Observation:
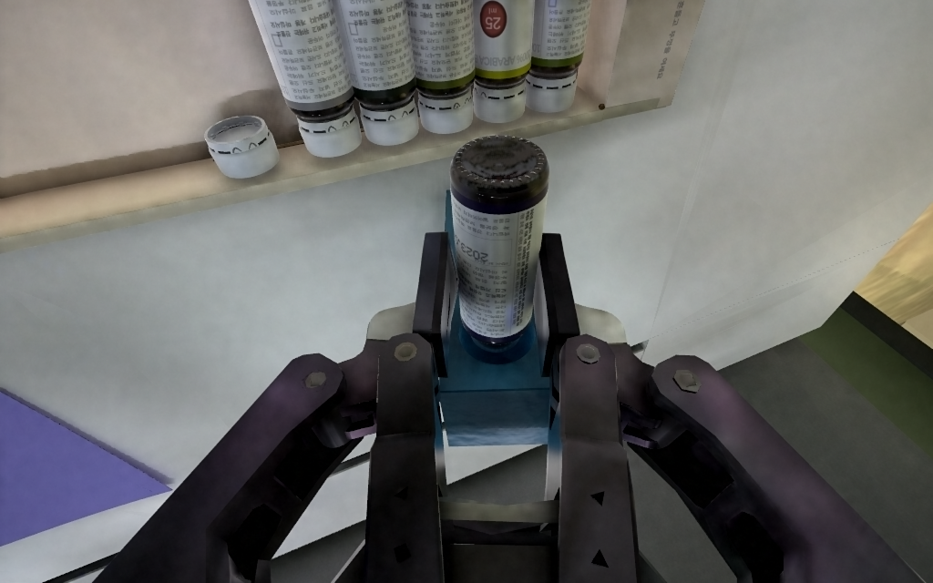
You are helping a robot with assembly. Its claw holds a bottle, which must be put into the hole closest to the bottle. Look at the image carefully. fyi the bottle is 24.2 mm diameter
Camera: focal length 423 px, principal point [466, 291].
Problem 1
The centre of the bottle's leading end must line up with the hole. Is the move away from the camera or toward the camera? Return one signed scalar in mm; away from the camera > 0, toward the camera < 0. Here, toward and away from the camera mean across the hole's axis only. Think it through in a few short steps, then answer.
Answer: Leading end at [495, 330], hole at [496, 331]
Gap along the axis ≈ 3.0 mm
Pushed straight in, it lands at [495, 335]
Its miss has a component of 4.2 px toward the camera
Scale that way ≈ 2.22 px/mm
Offset = 4.2 / 2.22 = 1.9 mm
=> +1.9
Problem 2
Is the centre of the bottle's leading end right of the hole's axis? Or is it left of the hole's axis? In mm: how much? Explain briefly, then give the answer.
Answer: Leading end at [495, 330], hole at [496, 331]
Gap along the axis ≈ 3.0 mm
Pushed straight in, it lands at [495, 335]
Its miss has a component of 1.3 px left
Scale that way ≈ 2.73 px/mm
Offset = 1.3 / 2.73 = 0.5 mm
=> Left, 0.5 mm
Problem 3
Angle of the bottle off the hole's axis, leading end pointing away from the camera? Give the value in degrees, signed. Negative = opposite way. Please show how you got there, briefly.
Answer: Leading end at [495, 330]
50 mm back along its center line: [498, 224]
If it were straight, that would be at [496, 221]
The difference has a component of 2.2 px toward the camera
At about 2.36 px/mm, that's 2.2 / 2.36 = 0.9 mm
Its back end leans asin(0.9 / 50) = 1° that way, so its leading end points away from the camera
=> +1
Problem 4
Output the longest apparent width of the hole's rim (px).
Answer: 76 px
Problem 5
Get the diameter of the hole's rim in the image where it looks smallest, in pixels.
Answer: 62 px
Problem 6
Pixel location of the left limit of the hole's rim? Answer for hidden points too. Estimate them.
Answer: [458, 331]
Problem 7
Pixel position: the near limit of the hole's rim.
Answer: [496, 364]
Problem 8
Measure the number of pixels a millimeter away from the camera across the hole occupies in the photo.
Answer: 2.2
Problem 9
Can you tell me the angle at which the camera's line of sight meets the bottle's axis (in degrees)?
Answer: 35 degrees
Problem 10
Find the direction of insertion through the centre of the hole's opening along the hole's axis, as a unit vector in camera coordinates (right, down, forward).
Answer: [0.05, 0.66, 0.75]
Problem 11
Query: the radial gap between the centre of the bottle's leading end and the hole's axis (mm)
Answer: 2.0 mm
